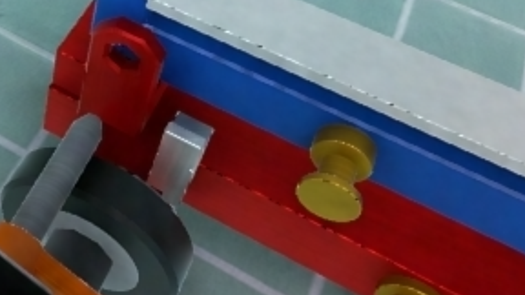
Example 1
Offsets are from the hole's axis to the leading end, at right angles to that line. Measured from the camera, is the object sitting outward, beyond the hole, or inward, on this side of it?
Outward
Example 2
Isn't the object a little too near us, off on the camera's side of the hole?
No
